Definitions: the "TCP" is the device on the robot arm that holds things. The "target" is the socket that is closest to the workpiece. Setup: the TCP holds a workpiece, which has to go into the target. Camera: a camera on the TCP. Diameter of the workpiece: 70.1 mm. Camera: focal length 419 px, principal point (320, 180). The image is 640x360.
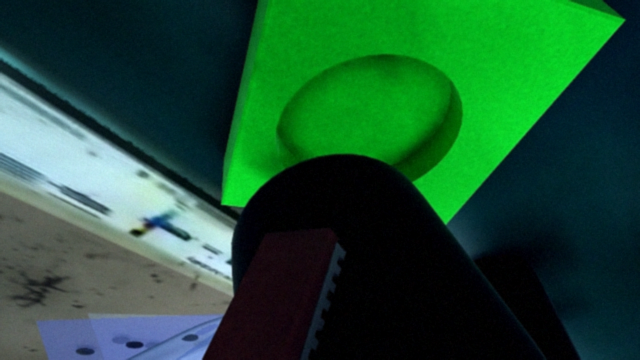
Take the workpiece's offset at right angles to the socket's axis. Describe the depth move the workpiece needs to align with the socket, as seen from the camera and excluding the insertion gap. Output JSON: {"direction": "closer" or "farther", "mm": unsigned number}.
{"direction": "closer", "mm": 14}
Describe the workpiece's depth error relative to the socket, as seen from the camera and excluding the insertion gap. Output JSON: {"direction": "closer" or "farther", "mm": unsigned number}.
{"direction": "farther", "mm": 14}
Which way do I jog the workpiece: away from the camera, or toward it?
toward
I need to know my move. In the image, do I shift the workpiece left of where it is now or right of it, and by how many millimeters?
Right of it, 22 mm
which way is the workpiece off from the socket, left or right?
left
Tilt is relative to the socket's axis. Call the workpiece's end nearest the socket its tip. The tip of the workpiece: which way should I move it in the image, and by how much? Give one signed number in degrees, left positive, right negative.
-10°
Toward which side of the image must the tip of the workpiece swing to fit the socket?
Right
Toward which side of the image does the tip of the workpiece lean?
Left
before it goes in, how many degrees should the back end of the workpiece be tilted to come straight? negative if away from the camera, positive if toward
-13°
